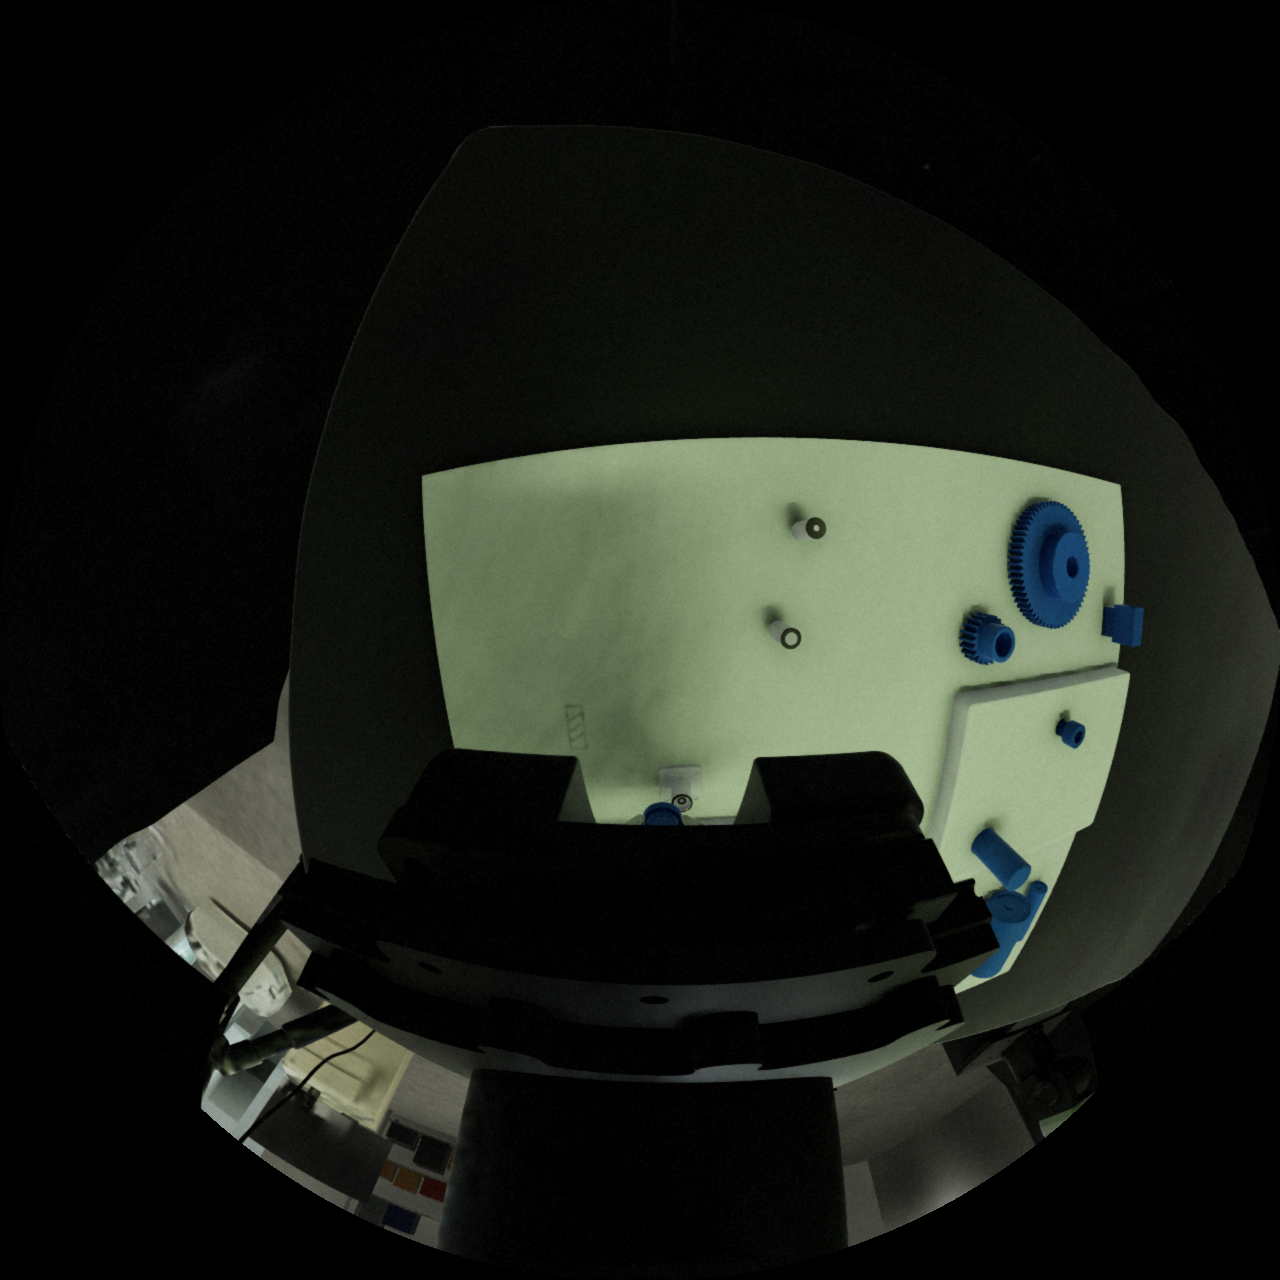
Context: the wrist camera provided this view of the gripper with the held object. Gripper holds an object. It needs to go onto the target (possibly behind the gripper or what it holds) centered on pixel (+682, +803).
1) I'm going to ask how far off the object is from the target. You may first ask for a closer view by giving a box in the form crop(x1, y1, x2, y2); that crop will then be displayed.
crop(630, 770, 730, 870)
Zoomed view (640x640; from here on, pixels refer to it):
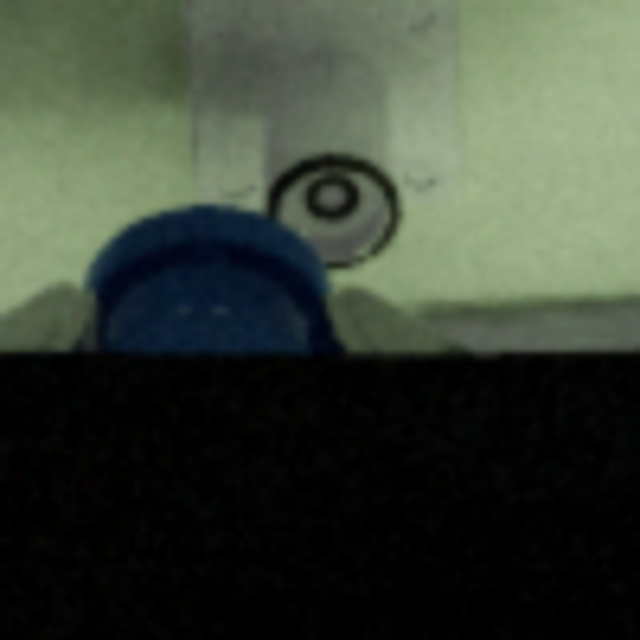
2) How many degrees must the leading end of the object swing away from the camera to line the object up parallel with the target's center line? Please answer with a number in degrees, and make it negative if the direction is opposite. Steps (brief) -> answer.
If it were straight, the object would be seen about 33° from end-on
It's seen about 40° from end-on
Its rear end leans 40 - 33 = 7° away from the camera, so its leading end points towards the camera
Final answer: 7
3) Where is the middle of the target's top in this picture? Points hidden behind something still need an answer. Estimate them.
[333, 216]
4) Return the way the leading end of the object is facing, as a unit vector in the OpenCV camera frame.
[0.05, -0.30, 0.95]
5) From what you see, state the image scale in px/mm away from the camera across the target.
13.6
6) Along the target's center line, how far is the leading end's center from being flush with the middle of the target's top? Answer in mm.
8.8 mm
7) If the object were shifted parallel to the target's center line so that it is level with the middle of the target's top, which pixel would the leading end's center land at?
[208, 219]
